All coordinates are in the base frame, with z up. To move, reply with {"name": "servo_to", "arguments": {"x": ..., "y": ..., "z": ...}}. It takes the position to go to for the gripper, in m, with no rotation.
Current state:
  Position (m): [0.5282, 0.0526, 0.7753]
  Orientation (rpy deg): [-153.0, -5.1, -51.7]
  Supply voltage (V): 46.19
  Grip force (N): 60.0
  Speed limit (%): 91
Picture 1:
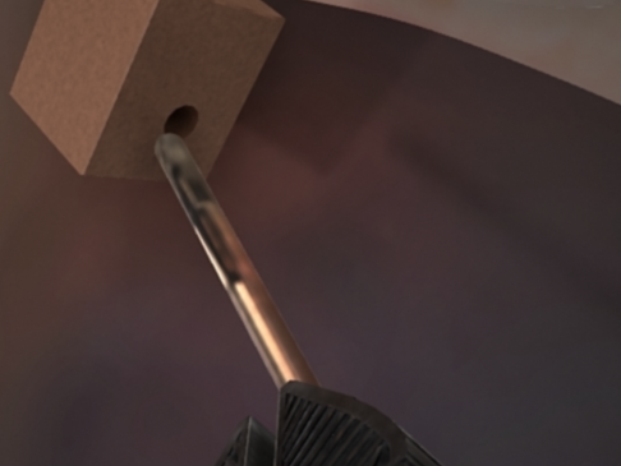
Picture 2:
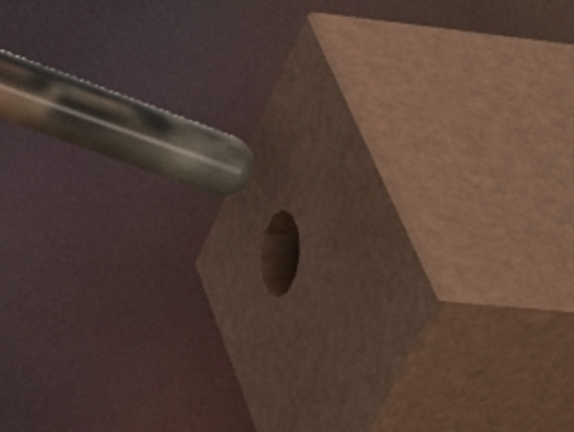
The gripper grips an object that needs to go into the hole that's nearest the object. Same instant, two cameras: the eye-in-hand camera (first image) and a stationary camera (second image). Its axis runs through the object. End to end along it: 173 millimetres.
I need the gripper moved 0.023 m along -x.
{"name": "servo_to", "arguments": {"x": 0.5052, "y": 0.0526, "z": 0.7753}}
